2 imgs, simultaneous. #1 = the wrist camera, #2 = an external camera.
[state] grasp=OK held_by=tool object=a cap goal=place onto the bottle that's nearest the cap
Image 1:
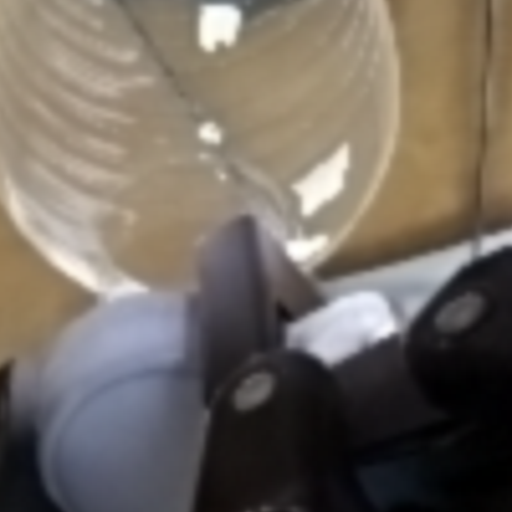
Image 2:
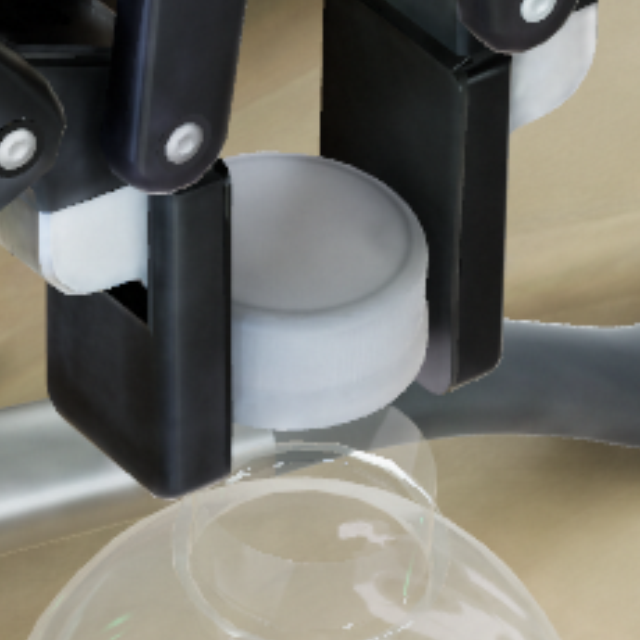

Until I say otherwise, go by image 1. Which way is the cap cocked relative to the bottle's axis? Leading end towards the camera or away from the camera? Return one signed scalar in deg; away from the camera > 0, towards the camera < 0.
6.9

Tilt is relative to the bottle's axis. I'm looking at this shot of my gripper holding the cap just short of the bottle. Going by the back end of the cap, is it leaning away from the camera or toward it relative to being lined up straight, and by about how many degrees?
Toward the camera, 6.9°

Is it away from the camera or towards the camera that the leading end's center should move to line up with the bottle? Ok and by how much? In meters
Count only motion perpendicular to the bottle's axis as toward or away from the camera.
Away, 0.0007 m

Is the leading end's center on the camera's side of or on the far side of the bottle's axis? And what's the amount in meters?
Camera's side, 0.0007 m

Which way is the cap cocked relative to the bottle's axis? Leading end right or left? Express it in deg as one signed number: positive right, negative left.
-1.6

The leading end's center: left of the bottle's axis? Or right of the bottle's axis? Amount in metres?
Left, 0.0042 m

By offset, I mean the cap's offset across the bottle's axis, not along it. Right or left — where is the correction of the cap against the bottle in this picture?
Right
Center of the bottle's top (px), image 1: [192, 251]
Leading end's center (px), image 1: [161, 398]
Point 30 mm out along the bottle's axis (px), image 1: [200, 412]
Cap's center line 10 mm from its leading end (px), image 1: [165, 452]
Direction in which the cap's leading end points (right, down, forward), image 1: [-0.01, -0.50, 0.86]
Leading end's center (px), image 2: [277, 334]
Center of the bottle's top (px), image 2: [310, 537]
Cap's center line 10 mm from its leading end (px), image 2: [284, 252]
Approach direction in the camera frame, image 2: [-0.08, 0.64, 0.76]
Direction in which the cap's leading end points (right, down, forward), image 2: [-0.10, 0.73, 0.68]
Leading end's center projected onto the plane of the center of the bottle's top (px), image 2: [267, 532]
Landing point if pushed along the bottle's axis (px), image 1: [159, 247]

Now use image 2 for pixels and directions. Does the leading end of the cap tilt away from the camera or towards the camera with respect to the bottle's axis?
Towards

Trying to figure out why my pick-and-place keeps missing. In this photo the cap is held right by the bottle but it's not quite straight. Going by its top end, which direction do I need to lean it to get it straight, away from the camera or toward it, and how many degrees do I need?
Toward the camera, 7.0°
